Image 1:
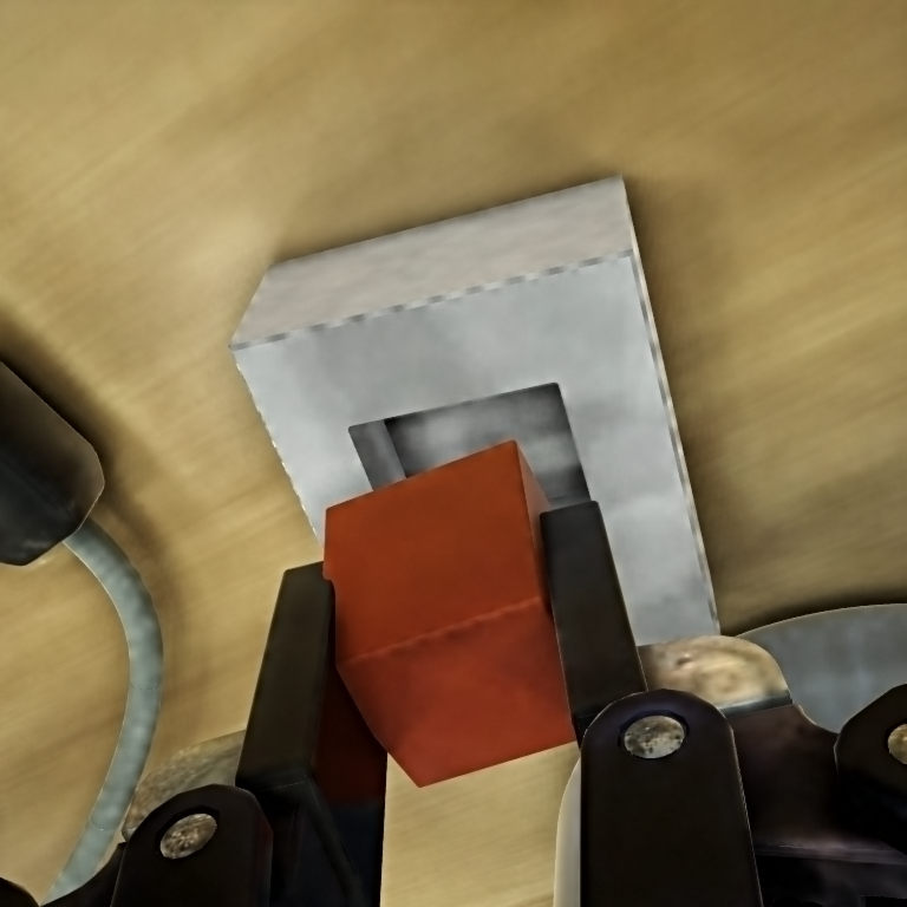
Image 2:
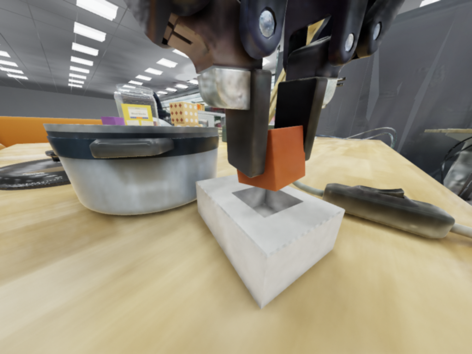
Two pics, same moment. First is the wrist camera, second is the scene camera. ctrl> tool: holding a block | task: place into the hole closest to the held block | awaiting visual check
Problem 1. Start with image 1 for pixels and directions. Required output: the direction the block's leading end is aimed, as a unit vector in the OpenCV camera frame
[-0.06, -0.65, 0.76]
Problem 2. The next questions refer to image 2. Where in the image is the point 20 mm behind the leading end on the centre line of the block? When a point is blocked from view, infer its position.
[267, 141]
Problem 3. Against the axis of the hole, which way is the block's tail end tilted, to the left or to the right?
Left
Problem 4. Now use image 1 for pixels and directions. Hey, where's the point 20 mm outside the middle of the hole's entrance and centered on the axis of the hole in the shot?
[470, 590]
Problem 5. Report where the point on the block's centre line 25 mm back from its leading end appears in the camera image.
[474, 699]
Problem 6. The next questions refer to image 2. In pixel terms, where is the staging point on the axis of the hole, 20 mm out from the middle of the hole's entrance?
[269, 161]
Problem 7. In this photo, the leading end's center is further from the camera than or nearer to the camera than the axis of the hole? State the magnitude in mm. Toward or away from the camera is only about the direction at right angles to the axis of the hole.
Further, 1.2 mm
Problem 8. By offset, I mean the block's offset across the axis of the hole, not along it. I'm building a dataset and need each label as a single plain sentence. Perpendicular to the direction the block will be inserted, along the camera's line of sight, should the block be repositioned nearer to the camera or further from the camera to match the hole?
It should be repositioned nearer to the camera.
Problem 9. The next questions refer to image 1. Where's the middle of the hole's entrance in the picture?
[480, 491]
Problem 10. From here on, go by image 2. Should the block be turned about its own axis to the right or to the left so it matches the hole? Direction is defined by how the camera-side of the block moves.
Left
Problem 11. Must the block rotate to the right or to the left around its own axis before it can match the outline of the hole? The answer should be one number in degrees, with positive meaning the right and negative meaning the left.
-7
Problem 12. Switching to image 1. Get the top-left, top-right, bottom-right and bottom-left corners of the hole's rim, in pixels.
[346, 427], [557, 381], [606, 552], [413, 587]
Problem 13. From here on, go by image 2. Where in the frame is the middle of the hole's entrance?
[265, 196]
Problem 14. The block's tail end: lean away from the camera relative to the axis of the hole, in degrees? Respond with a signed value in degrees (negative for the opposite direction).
1
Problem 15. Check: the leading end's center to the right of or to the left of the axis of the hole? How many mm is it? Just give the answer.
Right, 1.8 mm
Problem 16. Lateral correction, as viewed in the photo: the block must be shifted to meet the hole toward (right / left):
Left
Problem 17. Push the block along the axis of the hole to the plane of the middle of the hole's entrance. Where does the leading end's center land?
[269, 196]
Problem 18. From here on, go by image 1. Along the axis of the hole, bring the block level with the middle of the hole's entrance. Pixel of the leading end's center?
[464, 492]
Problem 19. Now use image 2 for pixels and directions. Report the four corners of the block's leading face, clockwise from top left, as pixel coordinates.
[238, 182], [267, 171], [305, 176], [276, 192]
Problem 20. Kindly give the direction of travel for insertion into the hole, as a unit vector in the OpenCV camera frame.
[-0.02, 0.94, 0.33]
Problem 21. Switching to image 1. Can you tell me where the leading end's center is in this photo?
[458, 539]
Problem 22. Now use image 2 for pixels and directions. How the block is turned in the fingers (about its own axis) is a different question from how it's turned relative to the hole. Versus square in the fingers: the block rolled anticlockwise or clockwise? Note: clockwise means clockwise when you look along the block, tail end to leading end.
Anticlockwise
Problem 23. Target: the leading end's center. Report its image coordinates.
[270, 179]
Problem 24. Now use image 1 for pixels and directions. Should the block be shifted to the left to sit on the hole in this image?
No
